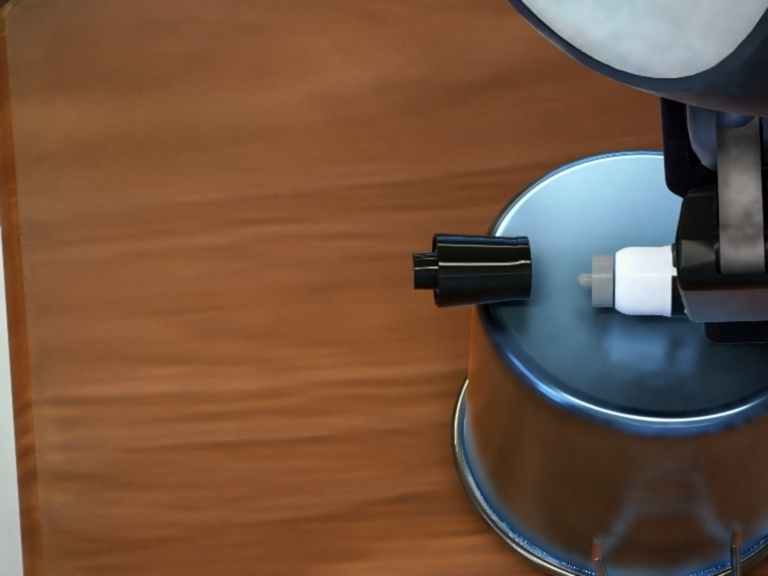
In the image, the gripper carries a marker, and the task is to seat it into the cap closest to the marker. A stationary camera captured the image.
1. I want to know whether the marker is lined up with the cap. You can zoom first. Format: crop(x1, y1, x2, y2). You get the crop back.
crop(490, 180, 680, 370)
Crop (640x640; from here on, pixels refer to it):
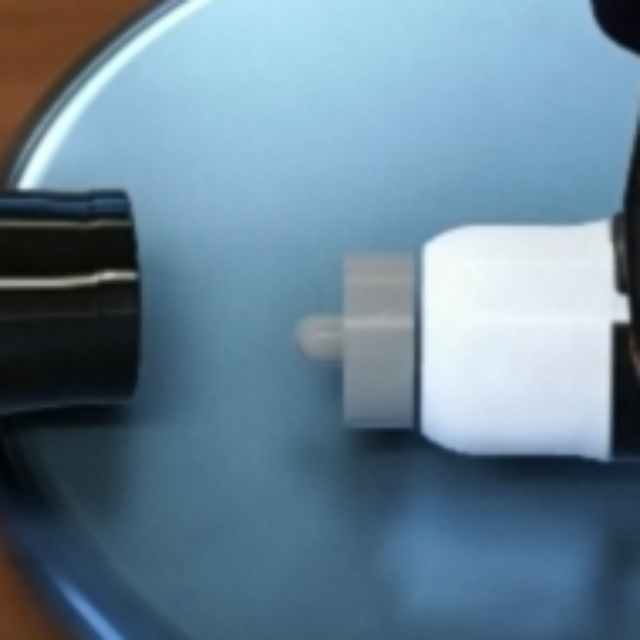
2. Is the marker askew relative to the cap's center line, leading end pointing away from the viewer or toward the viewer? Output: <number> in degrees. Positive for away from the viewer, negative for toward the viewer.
9
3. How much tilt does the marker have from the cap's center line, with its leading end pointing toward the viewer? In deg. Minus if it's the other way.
-9
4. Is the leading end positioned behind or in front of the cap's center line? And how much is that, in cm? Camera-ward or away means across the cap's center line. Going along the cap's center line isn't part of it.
In front, 0.13 cm
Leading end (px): (293, 339)
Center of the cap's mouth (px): (128, 295)
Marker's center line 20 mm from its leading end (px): (569, 340)
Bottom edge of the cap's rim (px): (132, 393)
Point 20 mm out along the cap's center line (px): (401, 286)
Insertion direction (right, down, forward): [-1.00, 0.03, -0.07]
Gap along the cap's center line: 1.17 cm
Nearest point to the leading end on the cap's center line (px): (289, 290)
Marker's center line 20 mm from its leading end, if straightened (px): (566, 329)
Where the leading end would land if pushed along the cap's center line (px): (132, 344)
